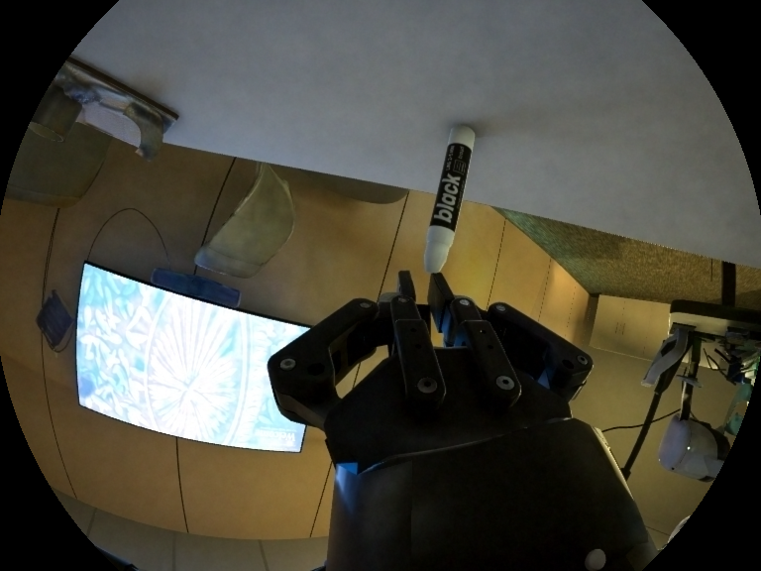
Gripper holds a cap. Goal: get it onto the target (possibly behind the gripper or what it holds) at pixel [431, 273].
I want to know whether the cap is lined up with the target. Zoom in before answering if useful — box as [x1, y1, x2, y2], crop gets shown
[350, 230, 450, 330]
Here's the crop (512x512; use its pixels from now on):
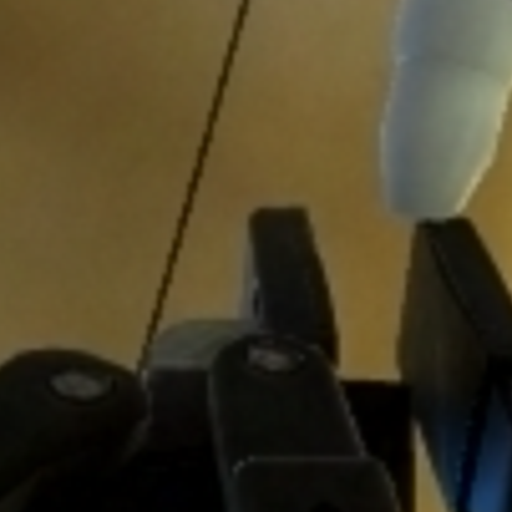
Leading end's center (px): [351, 379]
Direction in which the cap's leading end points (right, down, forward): [0.06, -1.00, 0.04]
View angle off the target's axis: 82.1°
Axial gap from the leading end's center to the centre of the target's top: 20.7 mm
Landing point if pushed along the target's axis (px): [395, 217]

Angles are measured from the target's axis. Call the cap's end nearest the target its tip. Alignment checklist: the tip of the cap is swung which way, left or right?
left

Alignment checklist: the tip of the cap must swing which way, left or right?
right

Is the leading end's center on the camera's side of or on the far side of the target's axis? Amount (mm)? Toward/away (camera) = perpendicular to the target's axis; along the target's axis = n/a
Can't tell exactly from this view: somewhere between 9.0 mm to the camera's side and 10.0 mm to the far side. I'd look again from closer, or from another side.

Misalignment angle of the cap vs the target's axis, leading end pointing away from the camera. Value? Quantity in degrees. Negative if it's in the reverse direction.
-2.0
